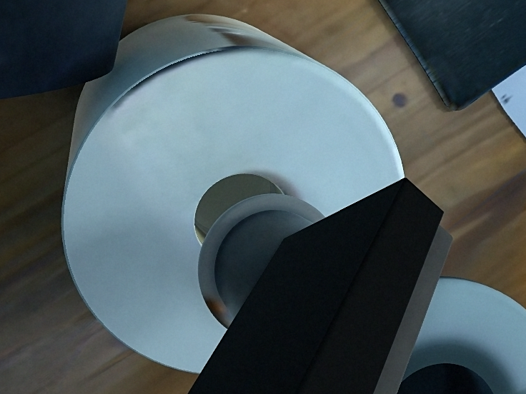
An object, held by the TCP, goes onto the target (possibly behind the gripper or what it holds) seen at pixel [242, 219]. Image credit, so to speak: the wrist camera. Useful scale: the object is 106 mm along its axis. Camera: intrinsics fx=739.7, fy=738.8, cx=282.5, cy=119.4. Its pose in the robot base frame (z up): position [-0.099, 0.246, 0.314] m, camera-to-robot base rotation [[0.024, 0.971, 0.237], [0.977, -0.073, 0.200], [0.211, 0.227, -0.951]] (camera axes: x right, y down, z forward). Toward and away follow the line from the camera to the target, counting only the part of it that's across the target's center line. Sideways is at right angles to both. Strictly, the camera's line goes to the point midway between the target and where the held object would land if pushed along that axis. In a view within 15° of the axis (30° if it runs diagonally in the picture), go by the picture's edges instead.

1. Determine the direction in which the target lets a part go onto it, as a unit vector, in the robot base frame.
[0.00, 0.00, -1.00]
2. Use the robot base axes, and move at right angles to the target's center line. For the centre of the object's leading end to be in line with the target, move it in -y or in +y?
-y
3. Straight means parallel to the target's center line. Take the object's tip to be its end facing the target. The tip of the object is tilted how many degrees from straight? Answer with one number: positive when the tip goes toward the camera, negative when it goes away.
-11°
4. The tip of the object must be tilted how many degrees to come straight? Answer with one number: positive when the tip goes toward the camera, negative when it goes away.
+11°
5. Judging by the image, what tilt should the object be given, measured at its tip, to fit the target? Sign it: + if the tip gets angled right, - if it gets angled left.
6°
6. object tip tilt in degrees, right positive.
-6
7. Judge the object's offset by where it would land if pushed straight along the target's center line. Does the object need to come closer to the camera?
Yes.
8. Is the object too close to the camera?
No.
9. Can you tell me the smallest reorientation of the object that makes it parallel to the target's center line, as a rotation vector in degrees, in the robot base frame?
[2, 12, 0]
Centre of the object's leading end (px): (270, 266)
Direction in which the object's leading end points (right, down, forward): [-0.23, -0.01, 0.97]
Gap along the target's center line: 25 mm
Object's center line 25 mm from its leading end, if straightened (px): (290, 309)
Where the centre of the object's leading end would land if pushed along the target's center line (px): (254, 232)
